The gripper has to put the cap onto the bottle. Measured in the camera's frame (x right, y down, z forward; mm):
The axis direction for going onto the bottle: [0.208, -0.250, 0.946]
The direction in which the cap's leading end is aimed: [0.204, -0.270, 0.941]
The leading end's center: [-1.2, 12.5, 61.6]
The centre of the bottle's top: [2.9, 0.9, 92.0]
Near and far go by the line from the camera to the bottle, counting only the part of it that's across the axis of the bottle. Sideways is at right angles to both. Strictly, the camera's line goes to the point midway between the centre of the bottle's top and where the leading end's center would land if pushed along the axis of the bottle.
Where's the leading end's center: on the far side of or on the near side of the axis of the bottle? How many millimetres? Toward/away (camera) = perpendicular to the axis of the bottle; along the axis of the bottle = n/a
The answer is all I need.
1.7 mm to the far side

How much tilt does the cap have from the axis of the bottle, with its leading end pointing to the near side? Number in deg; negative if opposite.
1

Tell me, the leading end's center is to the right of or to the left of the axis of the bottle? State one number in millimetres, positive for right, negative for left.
4.1

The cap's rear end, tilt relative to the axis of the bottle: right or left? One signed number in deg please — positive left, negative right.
-1
